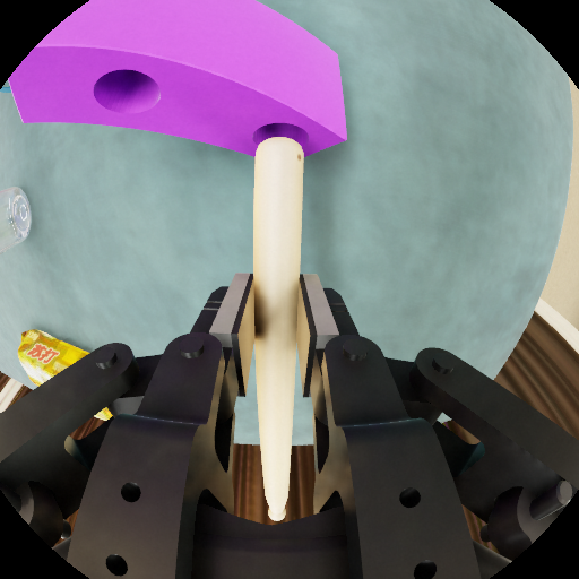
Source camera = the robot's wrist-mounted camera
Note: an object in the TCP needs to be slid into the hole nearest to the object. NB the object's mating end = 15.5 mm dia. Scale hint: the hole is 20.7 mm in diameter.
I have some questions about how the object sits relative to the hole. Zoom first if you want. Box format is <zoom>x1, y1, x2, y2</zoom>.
<zoom>160, 40, 420, 300</zoom>
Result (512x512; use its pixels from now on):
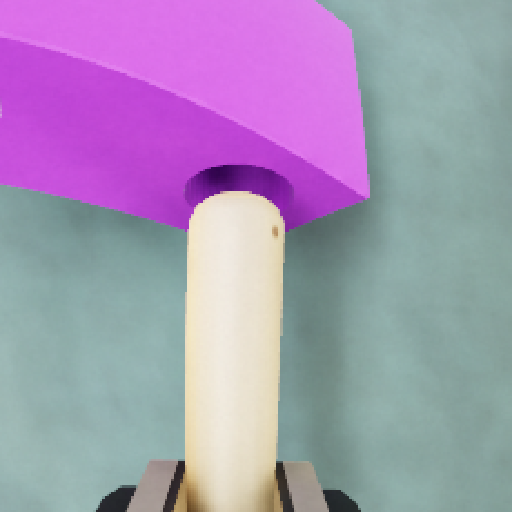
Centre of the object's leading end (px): [237, 196]
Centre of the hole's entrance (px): [238, 194]
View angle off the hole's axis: 58 deg
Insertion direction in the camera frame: [0.02, -1.00, -0.06]
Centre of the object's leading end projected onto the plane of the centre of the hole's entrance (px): [238, 168]
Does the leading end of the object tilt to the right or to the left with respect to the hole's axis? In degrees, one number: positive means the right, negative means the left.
0
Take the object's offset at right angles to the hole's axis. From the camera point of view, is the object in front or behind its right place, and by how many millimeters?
In front, 8.9 mm
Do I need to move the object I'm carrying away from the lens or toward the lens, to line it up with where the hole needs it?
I need to move it away from the lens.
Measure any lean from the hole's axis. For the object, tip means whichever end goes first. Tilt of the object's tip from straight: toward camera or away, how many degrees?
Toward, 12°
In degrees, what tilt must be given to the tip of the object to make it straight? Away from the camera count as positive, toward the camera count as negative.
+12°
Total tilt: 12 deg
